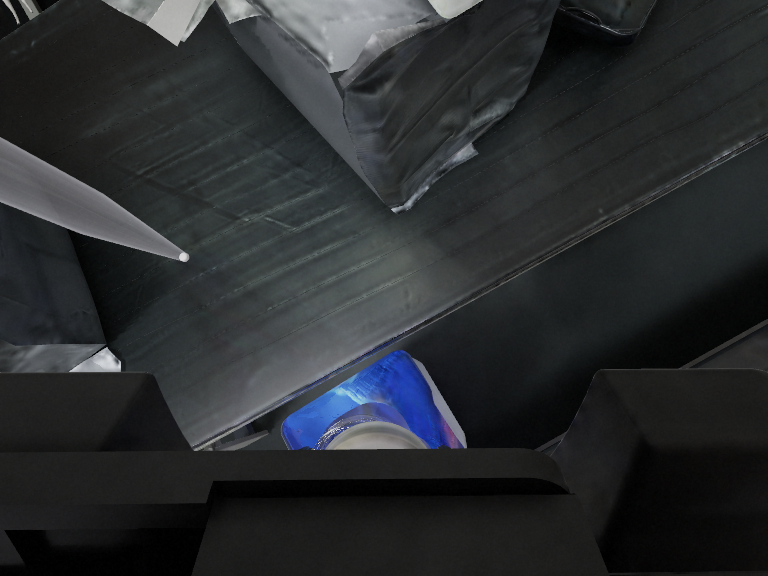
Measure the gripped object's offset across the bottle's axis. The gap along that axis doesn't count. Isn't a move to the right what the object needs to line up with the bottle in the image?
No
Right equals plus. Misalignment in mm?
15 mm
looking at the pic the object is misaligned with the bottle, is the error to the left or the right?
to the right
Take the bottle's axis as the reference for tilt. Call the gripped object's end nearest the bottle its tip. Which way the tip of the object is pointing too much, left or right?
It points too much to the left.
